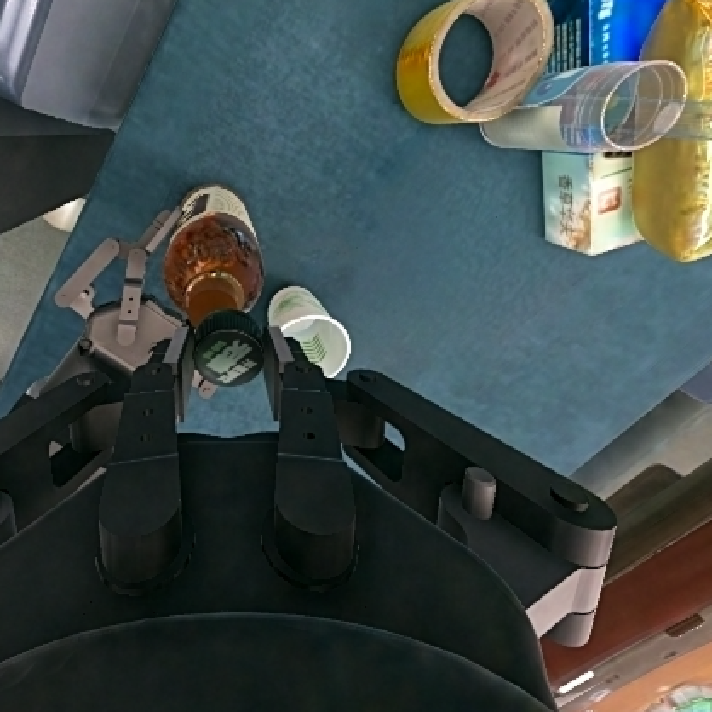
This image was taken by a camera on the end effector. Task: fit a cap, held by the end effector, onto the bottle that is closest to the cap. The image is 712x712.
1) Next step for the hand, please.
Tilt the cap's back end 2° closer to the camera, pivoting on its leading end. Shift the cap 8 mm left and 4 mm closer to the camera. Then slide it straight on.
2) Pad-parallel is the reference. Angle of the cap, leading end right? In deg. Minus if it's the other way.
0
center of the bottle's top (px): [212, 312]
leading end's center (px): [228, 337]
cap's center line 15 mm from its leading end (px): [228, 358]
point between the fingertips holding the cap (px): [228, 353]
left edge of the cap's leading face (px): [194, 336]
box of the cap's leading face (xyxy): [194, 308, 261, 364]
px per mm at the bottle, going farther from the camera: 1.8
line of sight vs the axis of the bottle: 28°
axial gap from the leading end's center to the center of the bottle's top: 16 mm
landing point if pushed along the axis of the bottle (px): [228, 320]
